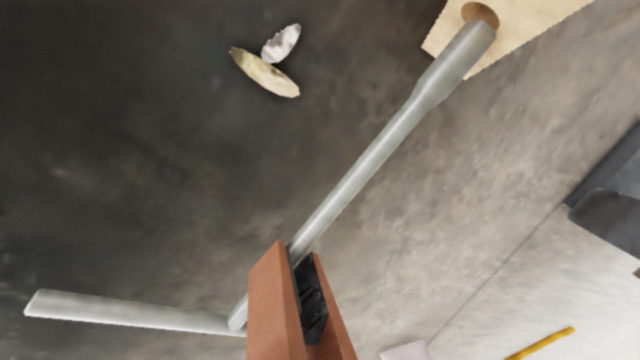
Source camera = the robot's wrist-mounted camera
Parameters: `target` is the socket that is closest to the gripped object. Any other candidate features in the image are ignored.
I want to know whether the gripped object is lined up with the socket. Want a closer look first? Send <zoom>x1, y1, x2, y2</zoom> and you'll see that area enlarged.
<zoom>360, 0, 560, 200</zoom>
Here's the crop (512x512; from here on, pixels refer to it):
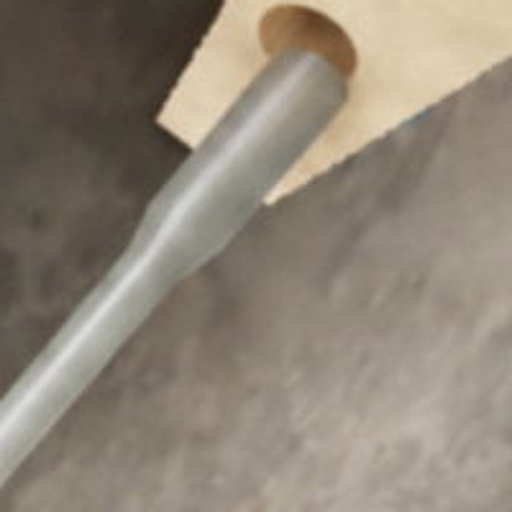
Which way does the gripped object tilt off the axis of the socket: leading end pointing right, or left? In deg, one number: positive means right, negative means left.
+1
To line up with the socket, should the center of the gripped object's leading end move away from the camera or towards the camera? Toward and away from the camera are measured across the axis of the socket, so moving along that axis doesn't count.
Towards
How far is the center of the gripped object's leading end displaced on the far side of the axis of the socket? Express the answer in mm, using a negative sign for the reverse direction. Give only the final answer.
+4.0
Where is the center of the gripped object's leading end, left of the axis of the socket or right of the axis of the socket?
Right
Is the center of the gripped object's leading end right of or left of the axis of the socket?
Right
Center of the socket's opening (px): [305, 47]
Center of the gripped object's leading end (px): [307, 82]
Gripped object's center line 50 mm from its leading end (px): [96, 330]
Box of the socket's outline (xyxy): [258, 4, 357, 86]
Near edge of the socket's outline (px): [329, 17]
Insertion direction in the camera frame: [0.60, -0.77, -0.22]
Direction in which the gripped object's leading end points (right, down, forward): [0.61, -0.76, -0.23]
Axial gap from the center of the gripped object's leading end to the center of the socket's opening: 1.6 mm
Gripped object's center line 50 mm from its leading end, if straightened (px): [99, 332]
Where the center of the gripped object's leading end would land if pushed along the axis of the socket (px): [314, 73]
